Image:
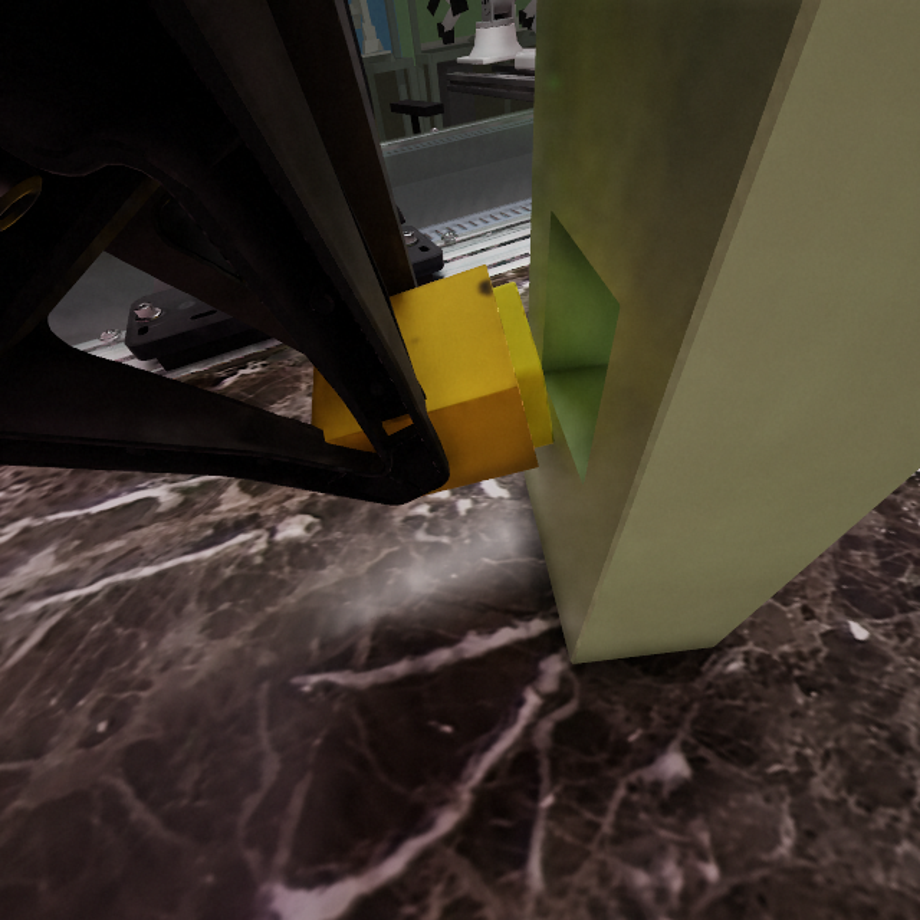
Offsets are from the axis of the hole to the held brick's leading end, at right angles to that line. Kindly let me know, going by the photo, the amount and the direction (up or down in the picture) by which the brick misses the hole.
Down, 2.2 mm
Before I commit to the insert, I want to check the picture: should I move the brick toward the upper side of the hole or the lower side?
Move it toward the upper side in the picture.
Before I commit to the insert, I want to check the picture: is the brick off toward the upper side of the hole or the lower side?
It's off toward the lower side in the picture.
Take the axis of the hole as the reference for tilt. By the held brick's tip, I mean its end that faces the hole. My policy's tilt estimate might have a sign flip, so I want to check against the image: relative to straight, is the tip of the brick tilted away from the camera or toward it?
The tip is tilted toward the camera.
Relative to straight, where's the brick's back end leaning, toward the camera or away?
It's leaning away from the camera.
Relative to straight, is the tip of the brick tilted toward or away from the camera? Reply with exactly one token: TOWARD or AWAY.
TOWARD
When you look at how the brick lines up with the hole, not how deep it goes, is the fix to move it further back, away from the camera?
No
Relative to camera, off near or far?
Far
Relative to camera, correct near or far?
Near
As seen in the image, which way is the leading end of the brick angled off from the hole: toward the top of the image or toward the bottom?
top
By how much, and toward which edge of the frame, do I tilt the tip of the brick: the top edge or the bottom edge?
8.8° toward the bottom edge
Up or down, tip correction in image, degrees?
Down 8.8°
